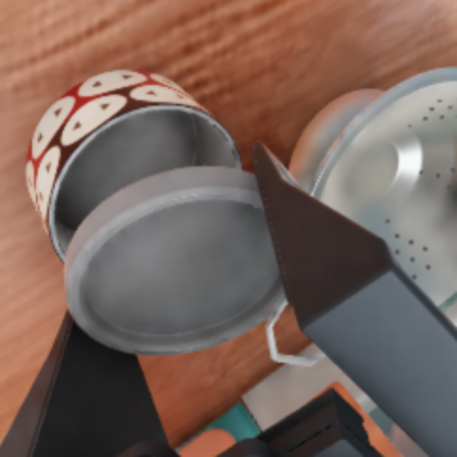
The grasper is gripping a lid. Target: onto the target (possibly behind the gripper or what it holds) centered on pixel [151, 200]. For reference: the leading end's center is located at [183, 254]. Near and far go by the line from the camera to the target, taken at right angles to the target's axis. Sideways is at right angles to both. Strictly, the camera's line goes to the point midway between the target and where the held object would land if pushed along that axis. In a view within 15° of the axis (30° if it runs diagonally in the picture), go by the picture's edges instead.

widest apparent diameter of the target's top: 212 px
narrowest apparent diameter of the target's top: 169 px
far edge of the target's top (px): [197, 264]
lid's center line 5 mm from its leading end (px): [187, 268]
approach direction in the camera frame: [-0.41, -0.31, 0.86]
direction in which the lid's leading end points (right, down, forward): [-0.21, -0.54, 0.81]
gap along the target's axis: 19.3 mm
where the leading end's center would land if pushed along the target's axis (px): [158, 219]
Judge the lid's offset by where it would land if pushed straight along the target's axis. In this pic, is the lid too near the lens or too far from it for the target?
Too far
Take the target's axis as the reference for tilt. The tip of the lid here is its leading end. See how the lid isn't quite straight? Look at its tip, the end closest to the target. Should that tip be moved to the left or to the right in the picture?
Left
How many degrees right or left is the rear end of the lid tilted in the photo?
17° left.
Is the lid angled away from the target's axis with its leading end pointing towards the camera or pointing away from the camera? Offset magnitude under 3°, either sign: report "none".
towards
